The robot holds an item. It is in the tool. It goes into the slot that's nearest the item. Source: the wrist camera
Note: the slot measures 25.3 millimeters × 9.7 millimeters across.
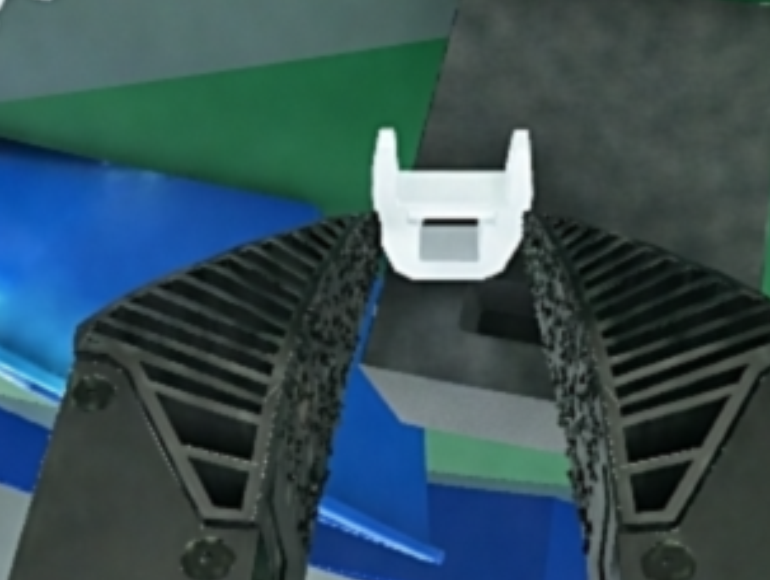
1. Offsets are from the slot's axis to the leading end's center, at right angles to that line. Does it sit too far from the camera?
Yes.
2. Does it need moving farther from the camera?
No.
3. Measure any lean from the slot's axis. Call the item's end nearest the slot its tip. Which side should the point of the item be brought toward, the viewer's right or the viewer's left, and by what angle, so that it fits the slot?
The viewer's right, 12°
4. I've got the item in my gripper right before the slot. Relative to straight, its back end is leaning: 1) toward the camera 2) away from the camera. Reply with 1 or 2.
2
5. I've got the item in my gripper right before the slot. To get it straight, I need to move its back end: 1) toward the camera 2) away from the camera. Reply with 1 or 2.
1
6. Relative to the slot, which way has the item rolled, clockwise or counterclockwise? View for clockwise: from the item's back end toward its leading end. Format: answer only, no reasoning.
counterclockwise
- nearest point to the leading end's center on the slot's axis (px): (541, 312)
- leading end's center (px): (447, 263)
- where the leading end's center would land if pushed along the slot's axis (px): (449, 267)
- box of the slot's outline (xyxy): [456, 274, 627, 357]
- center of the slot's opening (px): (542, 315)
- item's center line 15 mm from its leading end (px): (450, 208)
